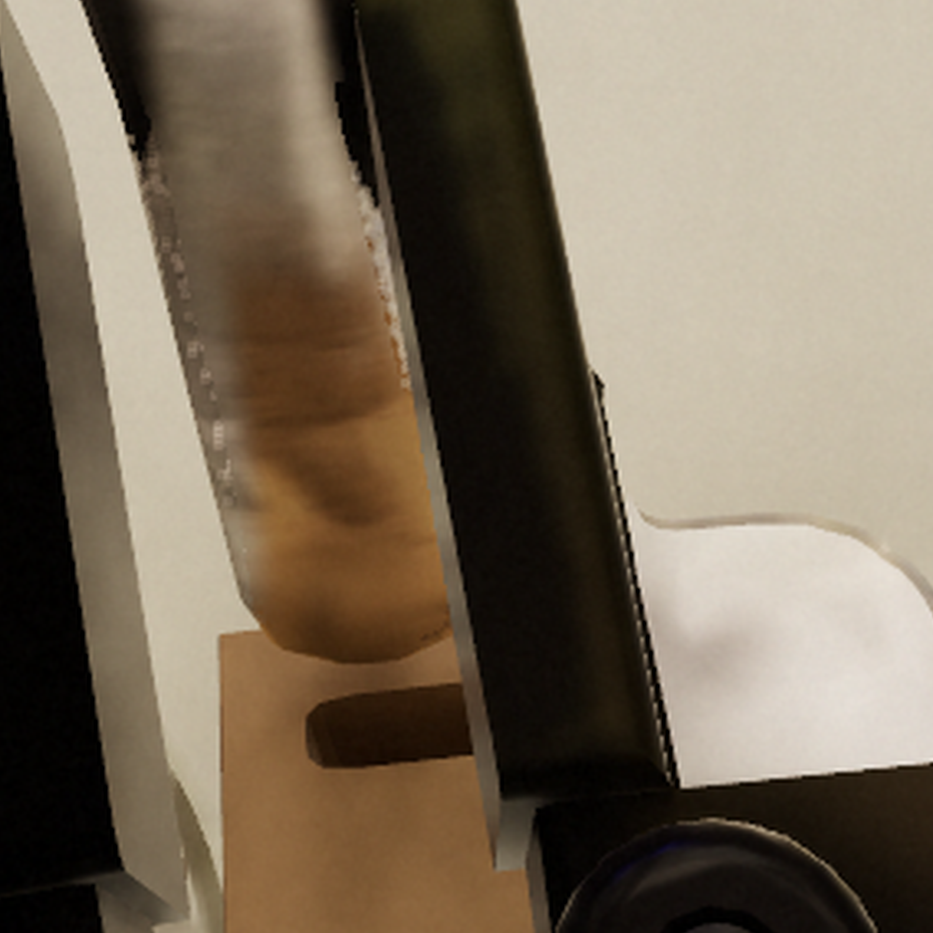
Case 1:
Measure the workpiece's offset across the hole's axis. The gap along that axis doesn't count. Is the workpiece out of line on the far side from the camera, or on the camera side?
On the far side from the camera, 5.4 mm.
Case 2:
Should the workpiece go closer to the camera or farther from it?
Closer
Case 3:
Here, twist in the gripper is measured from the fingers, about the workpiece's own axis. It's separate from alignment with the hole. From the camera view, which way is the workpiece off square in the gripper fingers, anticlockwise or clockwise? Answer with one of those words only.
clockwise
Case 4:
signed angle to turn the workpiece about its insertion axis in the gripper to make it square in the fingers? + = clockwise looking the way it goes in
-3°
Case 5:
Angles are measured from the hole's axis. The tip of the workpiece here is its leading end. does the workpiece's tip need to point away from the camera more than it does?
no
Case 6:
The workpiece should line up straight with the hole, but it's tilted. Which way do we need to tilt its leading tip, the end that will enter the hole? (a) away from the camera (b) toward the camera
b
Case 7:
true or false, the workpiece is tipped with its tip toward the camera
false
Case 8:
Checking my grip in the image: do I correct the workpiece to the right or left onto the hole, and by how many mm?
Right, 1.9 mm
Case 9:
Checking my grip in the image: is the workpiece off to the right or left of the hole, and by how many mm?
Left, 1.9 mm
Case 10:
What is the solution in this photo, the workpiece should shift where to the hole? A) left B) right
B
